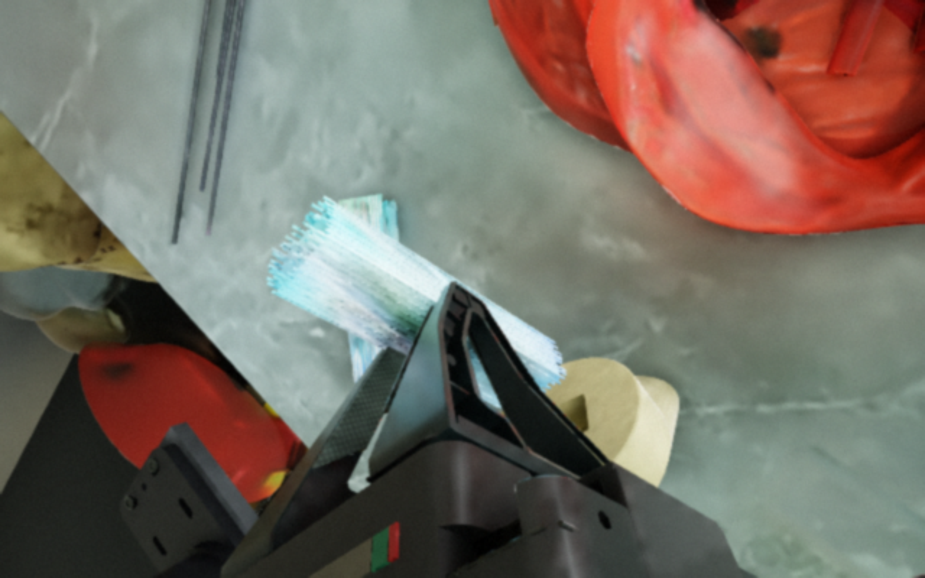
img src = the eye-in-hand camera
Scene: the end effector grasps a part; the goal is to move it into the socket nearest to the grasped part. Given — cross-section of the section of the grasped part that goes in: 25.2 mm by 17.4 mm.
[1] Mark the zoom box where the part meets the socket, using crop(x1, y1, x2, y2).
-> crop(280, 108, 750, 578)
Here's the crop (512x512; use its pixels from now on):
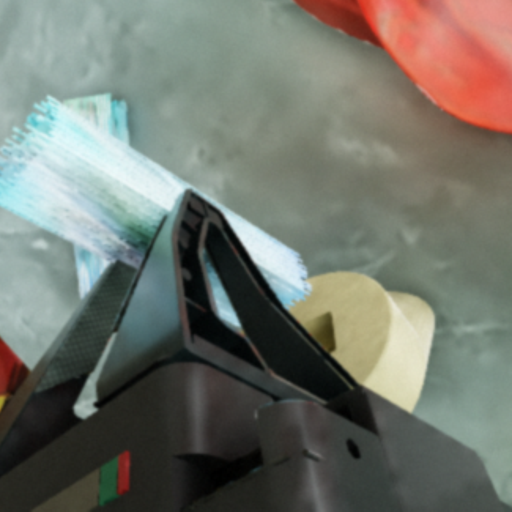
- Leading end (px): [279, 296]
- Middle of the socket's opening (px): [298, 345]
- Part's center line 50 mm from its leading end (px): [164, 231]
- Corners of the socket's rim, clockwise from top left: [265, 342], [331, 309], [337, 350], [265, 383]
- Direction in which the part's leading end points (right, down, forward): [0.72, 0.46, 0.52]
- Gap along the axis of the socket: 19.8 mm
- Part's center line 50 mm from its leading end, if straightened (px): [185, 185]
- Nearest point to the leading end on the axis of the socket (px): [265, 307]
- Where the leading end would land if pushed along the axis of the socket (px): [312, 335]
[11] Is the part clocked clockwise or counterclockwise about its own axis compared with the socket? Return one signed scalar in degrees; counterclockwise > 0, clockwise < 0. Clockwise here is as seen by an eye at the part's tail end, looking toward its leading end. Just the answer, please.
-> 0
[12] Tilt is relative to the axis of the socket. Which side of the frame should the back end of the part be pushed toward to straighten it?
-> Right
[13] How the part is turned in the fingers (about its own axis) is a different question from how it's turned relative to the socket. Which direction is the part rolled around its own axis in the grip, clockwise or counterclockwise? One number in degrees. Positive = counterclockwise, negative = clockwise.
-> 0
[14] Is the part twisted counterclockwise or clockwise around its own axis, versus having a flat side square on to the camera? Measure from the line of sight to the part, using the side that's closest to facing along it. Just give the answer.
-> Clockwise
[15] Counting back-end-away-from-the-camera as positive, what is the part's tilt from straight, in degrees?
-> -12 degrees
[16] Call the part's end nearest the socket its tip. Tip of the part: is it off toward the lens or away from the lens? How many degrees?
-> Away from the lens, 12°
